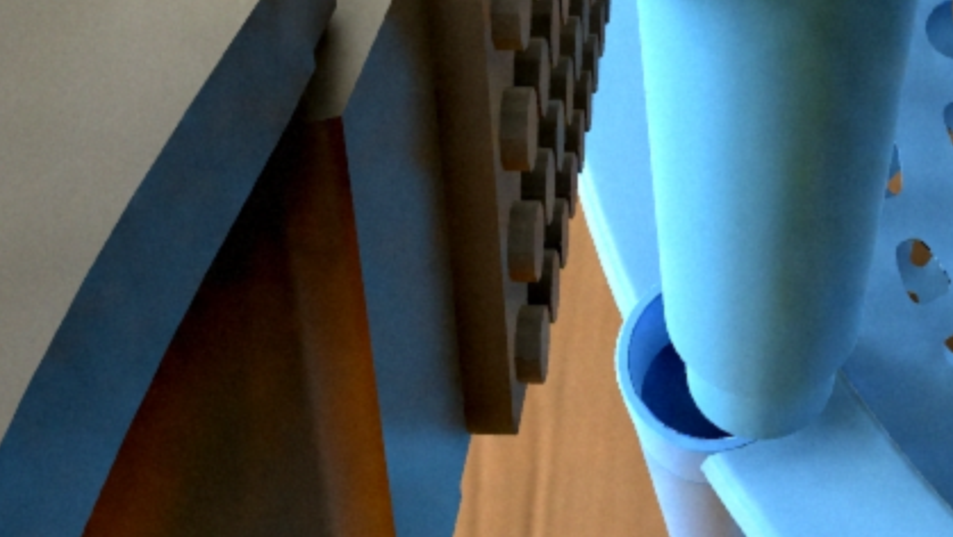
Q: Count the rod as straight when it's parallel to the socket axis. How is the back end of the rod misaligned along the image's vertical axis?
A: Tilted up
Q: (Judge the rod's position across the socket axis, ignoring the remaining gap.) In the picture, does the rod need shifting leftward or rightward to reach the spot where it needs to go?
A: It needs shifting leftward.
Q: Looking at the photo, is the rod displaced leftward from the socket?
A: No
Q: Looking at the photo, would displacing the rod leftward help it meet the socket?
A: Yes
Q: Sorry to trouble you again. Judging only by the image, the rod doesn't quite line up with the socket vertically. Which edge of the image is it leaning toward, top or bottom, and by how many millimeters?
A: Bottom, 2.6 mm
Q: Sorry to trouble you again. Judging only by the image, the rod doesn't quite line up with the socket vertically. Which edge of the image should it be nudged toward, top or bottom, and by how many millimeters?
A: Top, 2.6 mm
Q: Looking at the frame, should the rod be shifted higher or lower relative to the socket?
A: Higher
